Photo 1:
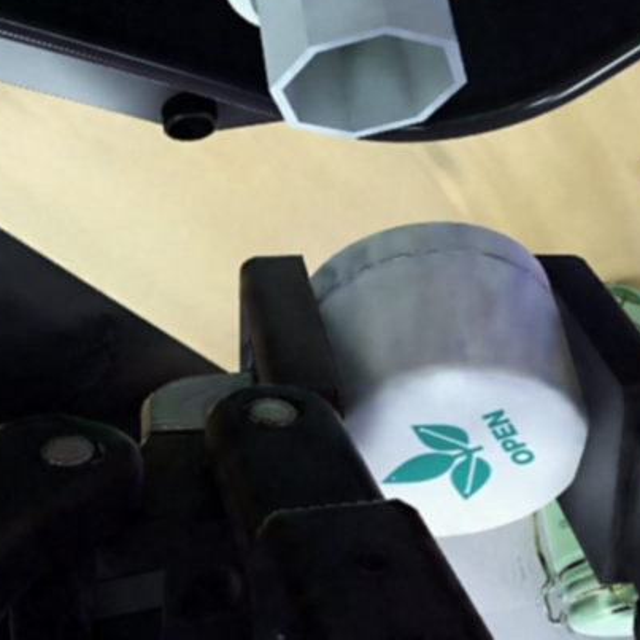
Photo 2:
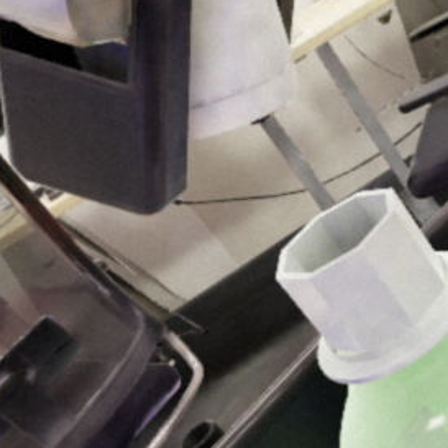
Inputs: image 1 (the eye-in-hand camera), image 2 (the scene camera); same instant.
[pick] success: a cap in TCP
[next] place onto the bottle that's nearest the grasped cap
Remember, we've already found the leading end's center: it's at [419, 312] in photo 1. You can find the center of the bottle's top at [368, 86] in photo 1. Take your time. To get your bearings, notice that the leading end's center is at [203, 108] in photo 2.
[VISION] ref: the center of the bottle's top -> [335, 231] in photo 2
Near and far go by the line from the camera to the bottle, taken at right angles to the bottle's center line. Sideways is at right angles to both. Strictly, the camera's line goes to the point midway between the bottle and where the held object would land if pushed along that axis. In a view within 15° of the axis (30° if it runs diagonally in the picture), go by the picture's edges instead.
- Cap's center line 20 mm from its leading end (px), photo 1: [449, 453]
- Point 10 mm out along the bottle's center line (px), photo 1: [381, 156]
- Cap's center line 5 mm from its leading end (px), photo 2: [192, 77]
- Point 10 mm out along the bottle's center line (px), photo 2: [301, 185]
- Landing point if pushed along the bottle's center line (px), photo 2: [310, 247]
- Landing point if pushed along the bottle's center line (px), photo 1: [379, 105]
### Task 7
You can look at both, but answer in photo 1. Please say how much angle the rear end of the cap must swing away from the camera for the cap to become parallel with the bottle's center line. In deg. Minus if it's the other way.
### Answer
19
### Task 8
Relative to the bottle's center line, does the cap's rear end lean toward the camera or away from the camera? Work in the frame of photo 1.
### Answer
Toward
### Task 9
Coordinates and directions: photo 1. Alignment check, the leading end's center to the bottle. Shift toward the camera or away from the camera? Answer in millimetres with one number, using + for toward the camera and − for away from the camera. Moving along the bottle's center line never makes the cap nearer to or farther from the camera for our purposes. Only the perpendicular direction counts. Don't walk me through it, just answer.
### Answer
5.0
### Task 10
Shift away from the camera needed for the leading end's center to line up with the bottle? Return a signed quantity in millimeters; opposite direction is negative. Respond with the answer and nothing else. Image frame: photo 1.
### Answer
-5.0
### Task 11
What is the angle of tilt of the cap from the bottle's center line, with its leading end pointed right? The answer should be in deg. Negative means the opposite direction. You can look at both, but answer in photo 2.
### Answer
-17
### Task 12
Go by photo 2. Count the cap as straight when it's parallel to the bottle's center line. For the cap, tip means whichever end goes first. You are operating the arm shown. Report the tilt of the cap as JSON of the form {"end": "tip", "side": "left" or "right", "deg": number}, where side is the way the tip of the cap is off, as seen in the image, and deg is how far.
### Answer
{"end": "tip", "side": "left", "deg": 17}
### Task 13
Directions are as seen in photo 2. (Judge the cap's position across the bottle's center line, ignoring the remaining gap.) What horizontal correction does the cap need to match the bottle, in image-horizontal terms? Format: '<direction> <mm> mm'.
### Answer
right 4.9 mm
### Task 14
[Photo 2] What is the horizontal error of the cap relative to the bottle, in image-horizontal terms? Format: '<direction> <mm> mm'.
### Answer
left 4.9 mm
